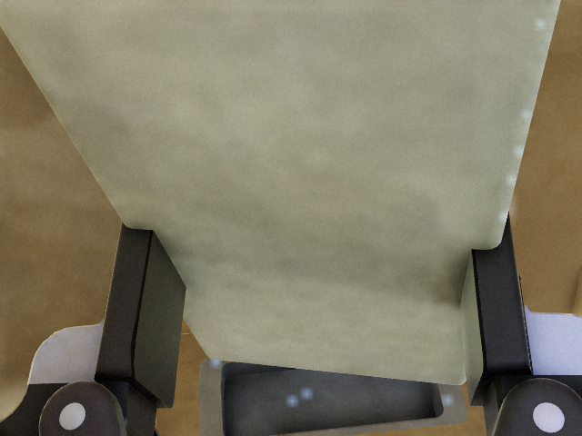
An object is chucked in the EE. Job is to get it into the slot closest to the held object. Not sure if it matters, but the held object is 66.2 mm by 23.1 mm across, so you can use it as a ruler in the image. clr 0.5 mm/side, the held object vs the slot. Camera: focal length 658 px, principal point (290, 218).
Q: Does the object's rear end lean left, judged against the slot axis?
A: yes
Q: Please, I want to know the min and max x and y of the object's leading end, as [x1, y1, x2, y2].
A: [206, 284, 467, 388]
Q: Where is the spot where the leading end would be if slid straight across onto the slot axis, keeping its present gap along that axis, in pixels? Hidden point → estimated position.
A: (338, 333)
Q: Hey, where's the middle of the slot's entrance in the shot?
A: (330, 389)
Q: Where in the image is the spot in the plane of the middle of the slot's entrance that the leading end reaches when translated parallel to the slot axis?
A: (328, 388)
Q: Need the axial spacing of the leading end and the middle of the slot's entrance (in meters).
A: 0.0404 m
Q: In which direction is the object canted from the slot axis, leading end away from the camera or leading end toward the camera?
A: away
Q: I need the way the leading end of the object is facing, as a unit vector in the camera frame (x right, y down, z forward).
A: [0.13, 0.55, 0.82]
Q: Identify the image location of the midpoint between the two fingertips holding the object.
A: (314, 184)
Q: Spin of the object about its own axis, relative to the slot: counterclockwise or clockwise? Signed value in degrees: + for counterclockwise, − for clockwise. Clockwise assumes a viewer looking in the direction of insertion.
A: -15
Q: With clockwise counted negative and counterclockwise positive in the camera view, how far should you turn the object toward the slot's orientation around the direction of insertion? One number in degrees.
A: +15°
